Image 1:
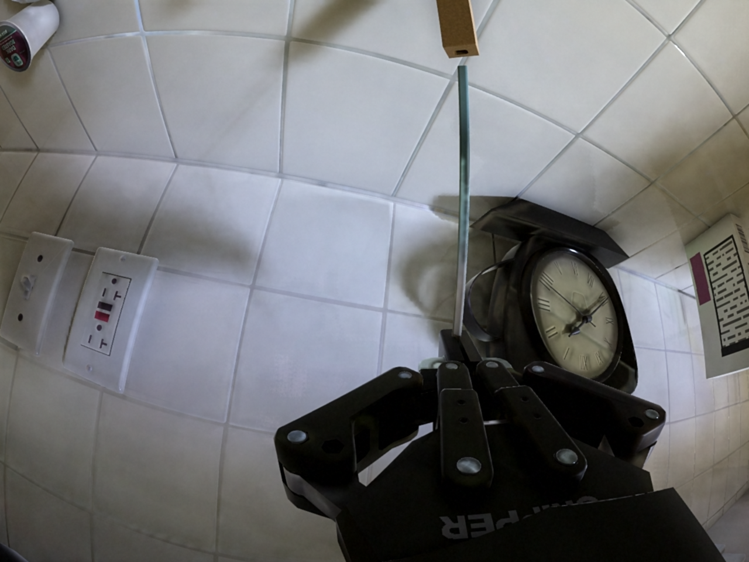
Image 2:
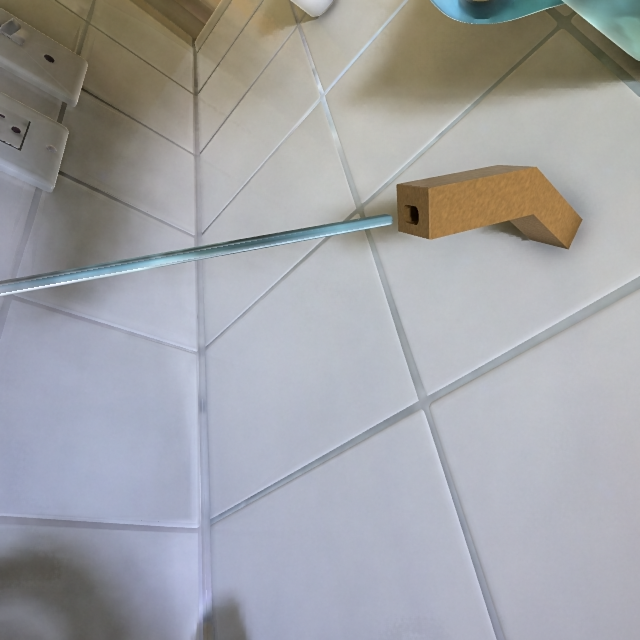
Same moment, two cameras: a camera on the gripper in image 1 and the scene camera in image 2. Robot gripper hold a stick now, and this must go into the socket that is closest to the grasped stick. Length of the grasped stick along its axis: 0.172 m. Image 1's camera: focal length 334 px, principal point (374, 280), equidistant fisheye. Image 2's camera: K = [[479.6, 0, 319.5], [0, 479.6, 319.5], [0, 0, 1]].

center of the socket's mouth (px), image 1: (460, 52)
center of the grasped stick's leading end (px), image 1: (462, 66)
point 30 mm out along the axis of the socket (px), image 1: (467, 112)
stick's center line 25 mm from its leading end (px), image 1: (464, 117)
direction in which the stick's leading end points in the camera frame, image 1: [0.00, -0.97, -0.24]
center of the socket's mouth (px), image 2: (411, 214)
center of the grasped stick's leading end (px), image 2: (388, 219)
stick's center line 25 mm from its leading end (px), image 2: (302, 234)
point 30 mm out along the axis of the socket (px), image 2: (313, 236)
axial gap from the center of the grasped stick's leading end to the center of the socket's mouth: 7.5 mm
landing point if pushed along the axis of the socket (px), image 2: (410, 214)
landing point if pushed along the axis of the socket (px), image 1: (460, 52)
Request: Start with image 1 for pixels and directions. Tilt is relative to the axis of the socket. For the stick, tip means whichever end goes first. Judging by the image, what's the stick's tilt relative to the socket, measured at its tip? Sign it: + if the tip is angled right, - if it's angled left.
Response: 4°
